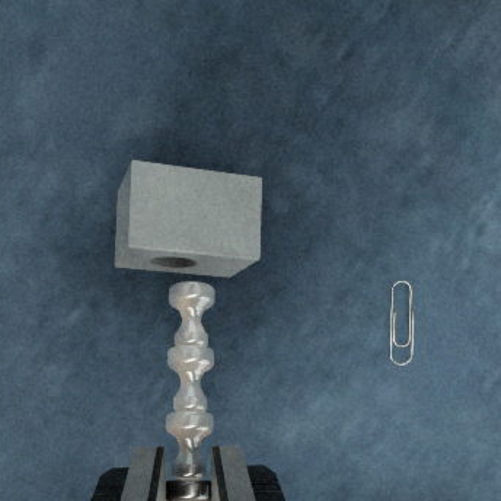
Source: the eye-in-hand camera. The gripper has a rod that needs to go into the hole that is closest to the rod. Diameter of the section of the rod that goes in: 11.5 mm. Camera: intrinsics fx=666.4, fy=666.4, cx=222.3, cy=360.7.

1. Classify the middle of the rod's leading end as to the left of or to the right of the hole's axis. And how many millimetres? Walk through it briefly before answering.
Leading end at (191, 287), hole at (173, 262)
Gap along the axis ≈ 6.4 mm
Pushed straight in, it lands at (192, 262)
Its miss has a component of 19.0 px right
Scale that way ≈ 3.95 px/mm
Offset = 19.0 / 3.95 = 4.8 mm
=> right, 4.8 mm
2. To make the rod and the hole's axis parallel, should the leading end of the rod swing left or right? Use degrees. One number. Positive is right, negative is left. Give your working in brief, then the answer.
Leading end at (191, 287)
50 mm back along its center line: (189, 488)
If it were straight, that would be at (184, 487)
The difference has a component of 4.1 px right
At about 4.13 px/mm, that's 4.1 / 4.13 = 1.0 mm
Its rear end leans asin(1.0 / 50) = 1° that way, so its leading end points left
=> +1
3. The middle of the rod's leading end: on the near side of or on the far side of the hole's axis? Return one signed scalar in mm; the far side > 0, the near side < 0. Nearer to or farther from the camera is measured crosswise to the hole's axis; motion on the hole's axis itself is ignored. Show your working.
Leading end at (191, 287), hole at (173, 262)
Gap along the axis ≈ 6.4 mm
Pushed straight in, it lands at (192, 262)
Its miss has a component of 0.7 px to the near side
Scale that way ≈ 0.85 px/mm
Offset = 0.7 / 0.85 = 0.8 mm
=> -0.8
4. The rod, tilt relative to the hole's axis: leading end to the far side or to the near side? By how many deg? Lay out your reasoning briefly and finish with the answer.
If it were straight, the rod would be seen about 80° from end-on
It's seen about 72° from end-on
Its rear end leans 80 - 72 = 8° to the near side, so its leading end points to the far side
=> far side, 8°
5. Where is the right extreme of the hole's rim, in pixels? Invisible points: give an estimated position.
(197, 263)
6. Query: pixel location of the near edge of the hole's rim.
(173, 257)
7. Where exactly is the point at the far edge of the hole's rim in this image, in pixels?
(173, 267)
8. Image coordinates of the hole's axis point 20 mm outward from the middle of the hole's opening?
(170, 340)
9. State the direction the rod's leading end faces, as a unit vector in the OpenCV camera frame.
[0.00, -0.98, 0.20]
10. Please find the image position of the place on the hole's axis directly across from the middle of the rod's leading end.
(172, 287)
